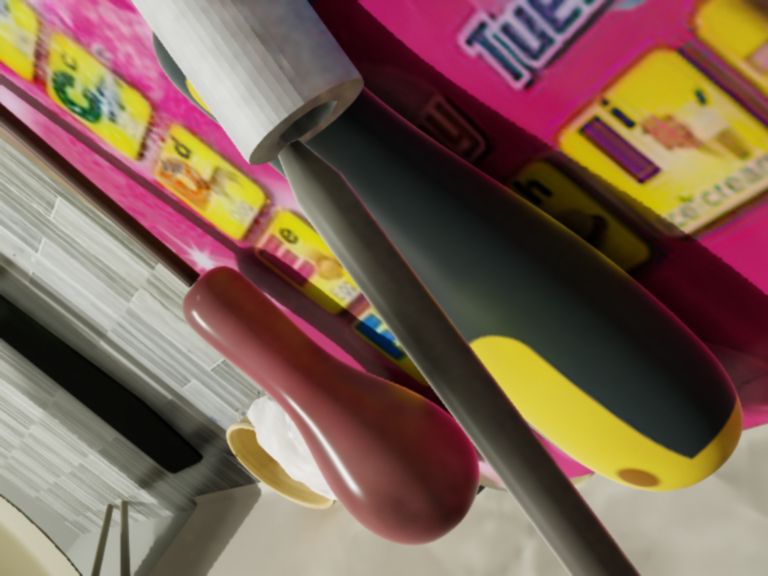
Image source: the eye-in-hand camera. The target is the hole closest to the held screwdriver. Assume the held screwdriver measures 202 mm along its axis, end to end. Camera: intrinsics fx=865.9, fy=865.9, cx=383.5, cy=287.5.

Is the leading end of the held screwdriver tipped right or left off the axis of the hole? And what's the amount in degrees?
left, 1°
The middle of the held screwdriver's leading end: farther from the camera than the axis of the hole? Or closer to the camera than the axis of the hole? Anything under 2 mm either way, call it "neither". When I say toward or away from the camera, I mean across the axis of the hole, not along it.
neither
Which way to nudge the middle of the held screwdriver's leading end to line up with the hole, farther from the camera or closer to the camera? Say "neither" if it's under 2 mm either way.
neither
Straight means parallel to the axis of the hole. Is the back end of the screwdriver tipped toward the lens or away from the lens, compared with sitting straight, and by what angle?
Toward the lens, 3°
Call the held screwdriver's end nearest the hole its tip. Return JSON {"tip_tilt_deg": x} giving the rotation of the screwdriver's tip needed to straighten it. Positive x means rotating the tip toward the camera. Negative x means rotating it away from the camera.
{"tip_tilt_deg": 3}
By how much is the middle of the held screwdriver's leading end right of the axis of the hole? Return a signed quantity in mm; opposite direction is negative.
-3.4
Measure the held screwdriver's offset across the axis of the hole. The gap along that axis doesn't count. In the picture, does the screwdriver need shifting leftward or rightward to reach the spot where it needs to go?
It needs shifting rightward.
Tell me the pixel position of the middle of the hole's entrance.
(307, 123)
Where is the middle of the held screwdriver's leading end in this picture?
(289, 148)
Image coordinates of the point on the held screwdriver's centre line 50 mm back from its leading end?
(545, 495)
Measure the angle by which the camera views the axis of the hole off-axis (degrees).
77°
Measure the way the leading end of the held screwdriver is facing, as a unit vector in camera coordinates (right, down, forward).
[-0.59, -0.80, 0.07]
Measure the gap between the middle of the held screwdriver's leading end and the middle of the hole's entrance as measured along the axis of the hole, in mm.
1.0 mm
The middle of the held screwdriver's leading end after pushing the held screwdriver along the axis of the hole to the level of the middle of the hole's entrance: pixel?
(284, 140)
